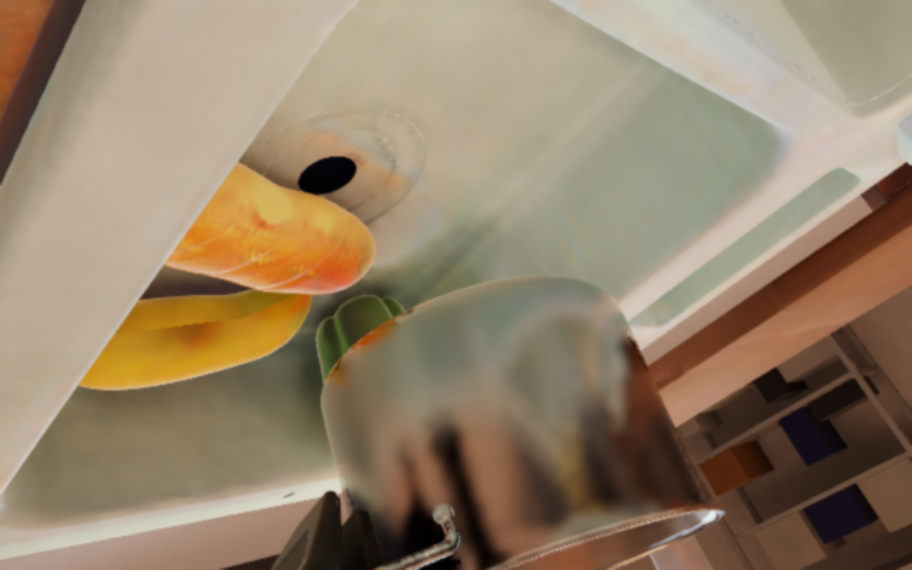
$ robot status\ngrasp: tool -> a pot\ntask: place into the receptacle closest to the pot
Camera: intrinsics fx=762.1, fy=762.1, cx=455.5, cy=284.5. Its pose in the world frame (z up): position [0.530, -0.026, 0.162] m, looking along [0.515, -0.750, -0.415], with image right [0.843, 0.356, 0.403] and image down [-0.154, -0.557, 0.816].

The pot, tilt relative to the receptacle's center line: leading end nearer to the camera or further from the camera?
further
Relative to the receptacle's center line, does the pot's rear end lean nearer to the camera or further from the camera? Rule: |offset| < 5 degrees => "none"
none
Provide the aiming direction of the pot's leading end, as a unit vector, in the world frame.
[0.11, 0.02, -0.99]
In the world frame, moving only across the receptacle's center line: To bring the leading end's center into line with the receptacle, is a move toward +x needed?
no
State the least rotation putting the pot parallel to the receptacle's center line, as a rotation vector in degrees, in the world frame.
[-1, 6, 0]
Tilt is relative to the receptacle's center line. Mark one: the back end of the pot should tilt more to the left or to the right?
right
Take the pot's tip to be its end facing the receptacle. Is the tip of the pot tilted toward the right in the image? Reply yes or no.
yes
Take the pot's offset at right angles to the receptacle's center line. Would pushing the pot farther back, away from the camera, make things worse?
Yes
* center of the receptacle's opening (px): x=408, y=337
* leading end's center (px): x=468, y=351
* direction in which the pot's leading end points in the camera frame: [-0.30, -0.84, 0.46]
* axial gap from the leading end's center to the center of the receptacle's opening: 0.63 cm
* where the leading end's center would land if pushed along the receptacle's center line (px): x=460, y=333
